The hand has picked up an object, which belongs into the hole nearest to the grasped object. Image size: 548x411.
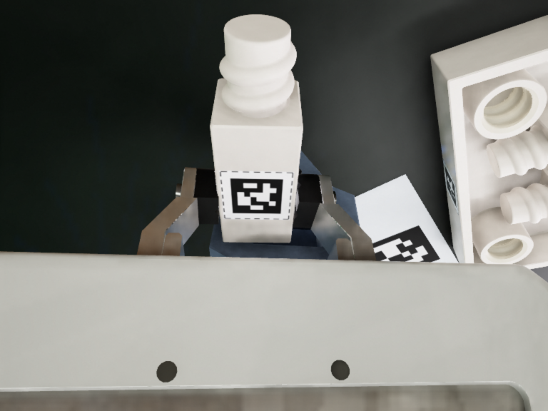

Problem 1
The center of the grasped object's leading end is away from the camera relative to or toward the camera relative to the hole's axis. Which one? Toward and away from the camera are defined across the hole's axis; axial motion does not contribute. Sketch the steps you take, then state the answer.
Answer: Leading end at (257, 217), hole at (287, 218)
Gap along the axis ≈ 3.0 mm
Pushed straight in, it lands at (257, 221)
Its miss has a component of 4.6 px toward the camera
Scale that way ≈ 1.49 px/mm
Offset = 4.6 / 1.49 = 3.1 mm
Answer: toward
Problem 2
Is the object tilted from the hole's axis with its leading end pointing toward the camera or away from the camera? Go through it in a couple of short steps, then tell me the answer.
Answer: If it were straight, the object would be seen about 45° from end-on
It's seen about 40° from end-on
Its tail end leans 45 - 40 = 5° toward the camera, so its leading end points away from the camera
Answer: away
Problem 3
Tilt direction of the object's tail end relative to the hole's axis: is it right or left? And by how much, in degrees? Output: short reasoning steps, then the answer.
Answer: Leading end at (257, 217)
50 mm back along its center line: (257, 130)
If it were straight, that would be at (257, 123)
The difference has a component of 0.5 px right
At about 2.68 px/mm, that's 0.5 / 2.68 = 0.2 mm
Its tail end leans asin(0.2 / 50) = 0° that way
Answer: 0°
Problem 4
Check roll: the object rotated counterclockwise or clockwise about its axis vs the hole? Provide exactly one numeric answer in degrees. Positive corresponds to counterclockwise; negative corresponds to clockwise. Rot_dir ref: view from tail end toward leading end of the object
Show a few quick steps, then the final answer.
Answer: Across its leading end, its midline runs from (225, 216) to (289, 217)
Matched to the hole, that would run from (225, 215) to (289, 219)
So it's rolled about 3° counterclockwise
Answer: 3
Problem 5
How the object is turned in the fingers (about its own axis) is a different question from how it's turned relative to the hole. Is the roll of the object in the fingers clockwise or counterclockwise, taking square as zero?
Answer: clockwise
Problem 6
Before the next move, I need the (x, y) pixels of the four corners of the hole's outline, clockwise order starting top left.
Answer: (254, 193), (321, 196), (325, 247), (249, 243)
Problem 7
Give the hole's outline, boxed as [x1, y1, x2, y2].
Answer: [249, 193, 325, 247]
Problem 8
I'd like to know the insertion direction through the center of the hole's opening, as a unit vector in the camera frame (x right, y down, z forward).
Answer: [-0.03, 0.73, 0.68]
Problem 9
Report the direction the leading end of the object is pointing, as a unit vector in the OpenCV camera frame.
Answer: [-0.03, 0.67, 0.74]
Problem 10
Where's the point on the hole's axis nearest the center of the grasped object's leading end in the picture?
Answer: (287, 214)
